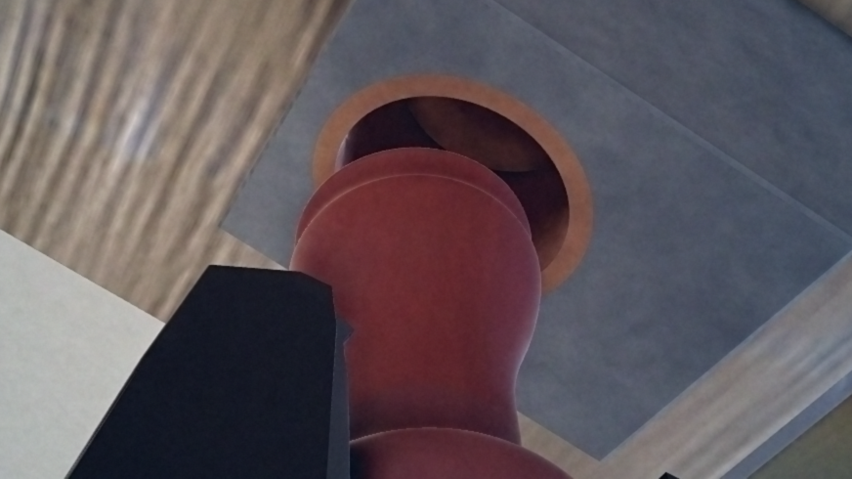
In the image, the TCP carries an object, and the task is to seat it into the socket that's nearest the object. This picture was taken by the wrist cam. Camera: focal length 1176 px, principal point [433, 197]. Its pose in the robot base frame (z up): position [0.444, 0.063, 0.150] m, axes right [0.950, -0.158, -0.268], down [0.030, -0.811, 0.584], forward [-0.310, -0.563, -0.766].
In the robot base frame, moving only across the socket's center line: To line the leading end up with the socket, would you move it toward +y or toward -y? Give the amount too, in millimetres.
4 mm -y

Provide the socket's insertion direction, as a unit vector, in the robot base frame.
[0.00, 0.00, -1.00]

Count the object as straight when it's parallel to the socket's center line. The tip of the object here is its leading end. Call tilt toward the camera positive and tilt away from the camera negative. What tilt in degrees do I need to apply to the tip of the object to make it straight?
+11°

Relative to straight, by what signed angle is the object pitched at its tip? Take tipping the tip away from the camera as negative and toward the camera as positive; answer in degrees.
-11°

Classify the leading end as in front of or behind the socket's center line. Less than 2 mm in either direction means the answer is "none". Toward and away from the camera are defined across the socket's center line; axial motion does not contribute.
In front

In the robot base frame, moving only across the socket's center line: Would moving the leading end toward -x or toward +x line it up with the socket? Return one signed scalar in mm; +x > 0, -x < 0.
0

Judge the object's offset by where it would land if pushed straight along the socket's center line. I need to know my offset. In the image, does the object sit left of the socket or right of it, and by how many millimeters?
Left of it, 2 mm

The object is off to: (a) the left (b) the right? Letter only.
a

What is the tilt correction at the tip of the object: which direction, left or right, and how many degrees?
Right, 15°

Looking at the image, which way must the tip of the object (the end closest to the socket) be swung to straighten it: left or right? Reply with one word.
right

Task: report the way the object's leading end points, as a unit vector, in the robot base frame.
[-0.31, -0.05, -0.95]

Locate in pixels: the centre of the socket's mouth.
[449, 200]

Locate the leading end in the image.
[413, 246]

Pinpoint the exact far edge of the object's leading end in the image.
[379, 335]

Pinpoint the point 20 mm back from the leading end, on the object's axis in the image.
[418, 369]

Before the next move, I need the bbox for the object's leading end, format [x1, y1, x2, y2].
[295, 142, 530, 338]

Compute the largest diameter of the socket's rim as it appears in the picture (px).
243

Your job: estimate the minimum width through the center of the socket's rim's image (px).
186

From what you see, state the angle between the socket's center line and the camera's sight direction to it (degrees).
40

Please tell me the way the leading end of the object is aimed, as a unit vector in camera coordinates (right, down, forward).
[-0.04, -0.52, 0.85]

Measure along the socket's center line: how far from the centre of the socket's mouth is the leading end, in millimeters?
13 mm

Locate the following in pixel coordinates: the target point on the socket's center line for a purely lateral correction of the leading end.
[417, 272]

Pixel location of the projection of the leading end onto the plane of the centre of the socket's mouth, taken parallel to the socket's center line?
[446, 174]

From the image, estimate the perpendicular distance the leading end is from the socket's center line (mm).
4
